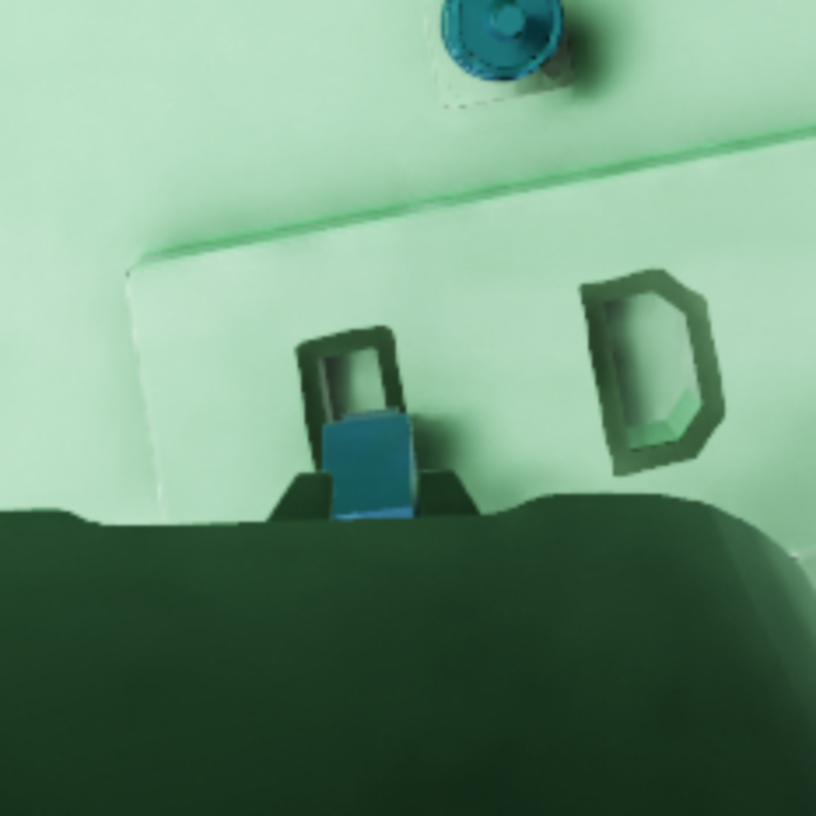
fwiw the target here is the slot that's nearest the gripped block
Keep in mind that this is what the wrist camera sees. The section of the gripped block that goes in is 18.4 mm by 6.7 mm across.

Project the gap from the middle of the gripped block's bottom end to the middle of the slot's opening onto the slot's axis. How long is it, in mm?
Hard to tell when looking along the axis: roughly 0 to 11 mm. A look from the side would settle it.
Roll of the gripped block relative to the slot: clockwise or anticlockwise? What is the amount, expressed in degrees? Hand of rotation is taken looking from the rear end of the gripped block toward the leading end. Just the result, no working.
clockwise, 3.3°
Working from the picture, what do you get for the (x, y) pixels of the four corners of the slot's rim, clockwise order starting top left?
(315, 358), (376, 346), (403, 507), (342, 519)
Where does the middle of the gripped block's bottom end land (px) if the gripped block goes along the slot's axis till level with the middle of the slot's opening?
(380, 473)
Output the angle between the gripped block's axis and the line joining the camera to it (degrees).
15.8°
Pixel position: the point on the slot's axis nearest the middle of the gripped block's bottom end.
(357, 447)
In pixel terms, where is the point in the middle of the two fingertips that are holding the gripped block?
(366, 509)
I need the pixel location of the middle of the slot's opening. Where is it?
(359, 432)
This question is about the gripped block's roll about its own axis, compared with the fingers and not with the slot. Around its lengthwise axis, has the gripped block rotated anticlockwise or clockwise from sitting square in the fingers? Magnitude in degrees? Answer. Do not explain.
anticlockwise, 6.4°
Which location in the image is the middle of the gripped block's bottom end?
(379, 489)
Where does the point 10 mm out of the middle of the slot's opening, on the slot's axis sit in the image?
(357, 453)
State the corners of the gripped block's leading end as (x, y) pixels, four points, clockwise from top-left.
(342, 413), (398, 406), (416, 564), (359, 573)
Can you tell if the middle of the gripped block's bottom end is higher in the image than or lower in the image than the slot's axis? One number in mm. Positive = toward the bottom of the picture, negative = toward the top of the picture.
4.8
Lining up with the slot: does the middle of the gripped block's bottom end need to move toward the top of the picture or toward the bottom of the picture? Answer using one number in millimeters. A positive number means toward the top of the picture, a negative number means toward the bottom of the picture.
4.8
